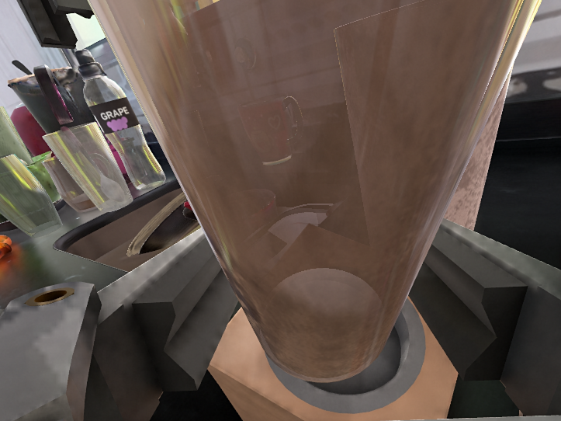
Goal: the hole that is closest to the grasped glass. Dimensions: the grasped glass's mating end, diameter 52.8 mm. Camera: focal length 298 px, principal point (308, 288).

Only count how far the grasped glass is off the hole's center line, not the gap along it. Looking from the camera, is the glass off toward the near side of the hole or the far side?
Near side
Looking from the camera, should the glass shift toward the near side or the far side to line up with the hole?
Far side
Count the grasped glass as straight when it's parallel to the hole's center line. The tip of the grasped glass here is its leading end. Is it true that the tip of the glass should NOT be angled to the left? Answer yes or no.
no
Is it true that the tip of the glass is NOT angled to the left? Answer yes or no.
yes
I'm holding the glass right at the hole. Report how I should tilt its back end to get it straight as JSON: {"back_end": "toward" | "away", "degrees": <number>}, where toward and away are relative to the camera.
{"back_end": "toward", "degrees": 3}
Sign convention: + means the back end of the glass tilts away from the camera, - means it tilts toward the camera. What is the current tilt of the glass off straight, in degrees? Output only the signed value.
+3
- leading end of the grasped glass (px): (322, 323)
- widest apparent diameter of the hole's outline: 133 px
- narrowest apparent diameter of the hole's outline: 116 px
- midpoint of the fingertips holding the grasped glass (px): (319, 248)
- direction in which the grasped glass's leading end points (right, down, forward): [0.05, 0.63, 0.77]
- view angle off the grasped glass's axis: 33°
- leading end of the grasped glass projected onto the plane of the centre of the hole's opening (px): (321, 328)
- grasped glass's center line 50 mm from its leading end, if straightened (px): (331, 232)
